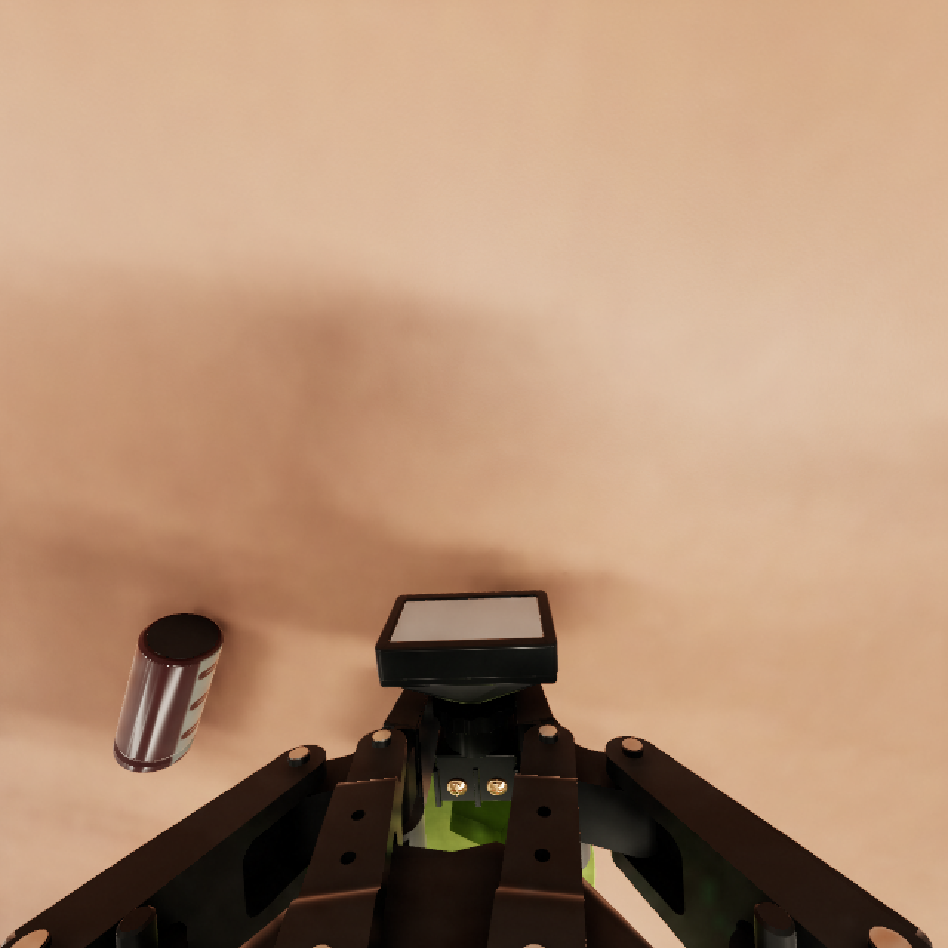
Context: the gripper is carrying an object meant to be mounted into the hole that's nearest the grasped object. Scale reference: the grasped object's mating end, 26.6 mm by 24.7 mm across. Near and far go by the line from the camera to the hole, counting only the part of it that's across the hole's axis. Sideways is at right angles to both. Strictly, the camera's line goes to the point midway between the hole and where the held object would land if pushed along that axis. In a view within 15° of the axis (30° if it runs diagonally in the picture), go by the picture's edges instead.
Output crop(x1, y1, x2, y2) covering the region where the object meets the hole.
crop(230, 498, 680, 948)
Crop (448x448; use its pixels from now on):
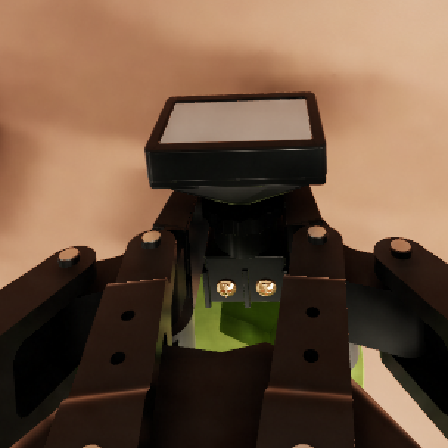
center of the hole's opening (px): [261, 307]
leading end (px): [249, 276]
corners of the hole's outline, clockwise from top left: [226, 258], [297, 285], [302, 365], [218, 334]
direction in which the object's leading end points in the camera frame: [0.06, 0.98, 0.21]
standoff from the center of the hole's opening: 9.5 mm
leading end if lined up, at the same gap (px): [272, 288]
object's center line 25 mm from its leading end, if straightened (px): [279, 222]
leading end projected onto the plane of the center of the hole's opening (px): [238, 296]
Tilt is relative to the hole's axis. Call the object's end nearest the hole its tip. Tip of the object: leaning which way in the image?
Right
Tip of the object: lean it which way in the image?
Left
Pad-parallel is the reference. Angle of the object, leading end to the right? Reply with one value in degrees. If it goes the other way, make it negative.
0
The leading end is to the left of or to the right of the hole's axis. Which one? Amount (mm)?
8.3 mm left
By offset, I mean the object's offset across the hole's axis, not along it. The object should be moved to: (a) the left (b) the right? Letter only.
b
